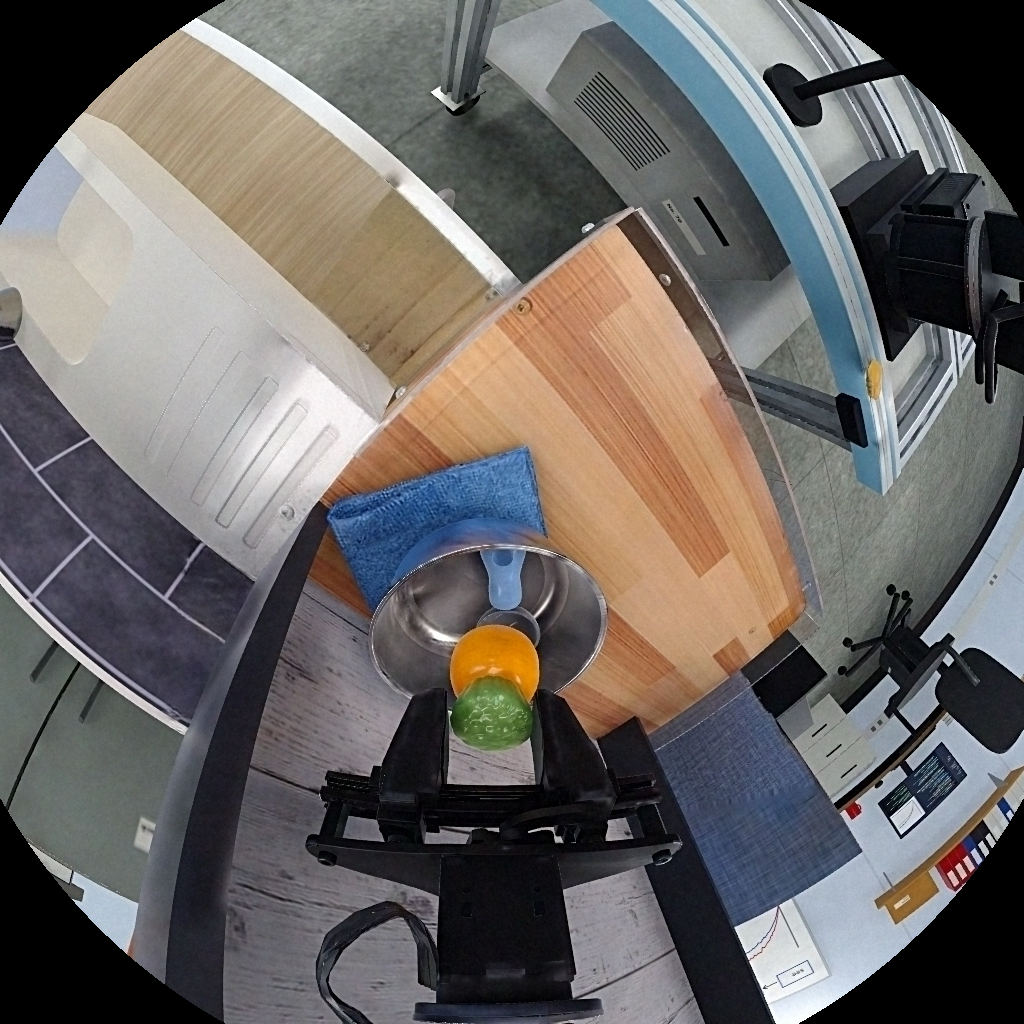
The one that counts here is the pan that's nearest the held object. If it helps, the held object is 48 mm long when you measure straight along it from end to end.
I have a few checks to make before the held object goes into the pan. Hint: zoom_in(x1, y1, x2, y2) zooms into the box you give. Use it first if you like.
zoom_in(340, 450, 740, 850)
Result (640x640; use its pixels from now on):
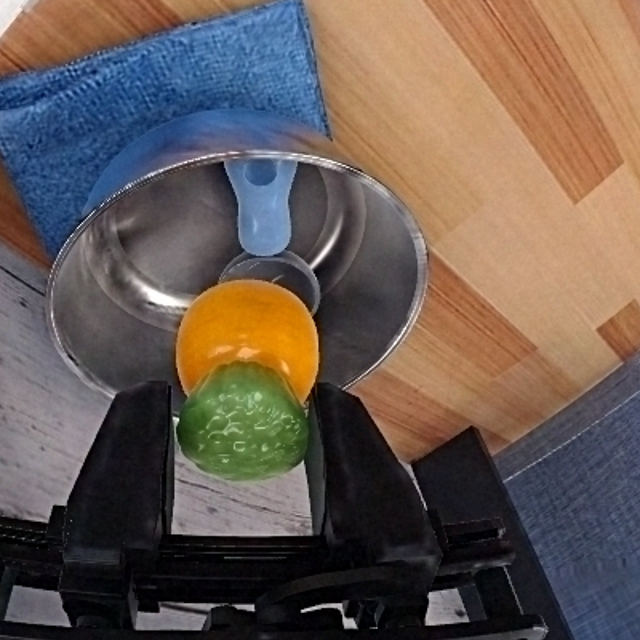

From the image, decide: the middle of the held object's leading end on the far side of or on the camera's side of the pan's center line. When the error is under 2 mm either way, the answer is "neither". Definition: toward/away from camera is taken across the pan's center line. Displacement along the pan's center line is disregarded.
neither

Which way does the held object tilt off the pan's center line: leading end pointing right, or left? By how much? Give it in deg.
Right, 8 degrees

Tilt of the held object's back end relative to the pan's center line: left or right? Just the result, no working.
Left

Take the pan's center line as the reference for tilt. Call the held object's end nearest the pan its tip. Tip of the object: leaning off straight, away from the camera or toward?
Away

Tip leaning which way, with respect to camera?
Away from the camera.
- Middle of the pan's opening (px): [245, 315]
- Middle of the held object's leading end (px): [248, 327]
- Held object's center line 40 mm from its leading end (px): [246, 427]
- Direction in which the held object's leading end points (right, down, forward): [-0.02, -0.30, 0.95]
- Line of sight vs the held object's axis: 38 degrees
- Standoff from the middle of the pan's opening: 5.9 mm
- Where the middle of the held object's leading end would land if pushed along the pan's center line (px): [245, 313]
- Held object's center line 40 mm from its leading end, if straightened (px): [273, 443]
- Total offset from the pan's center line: 1.0 mm
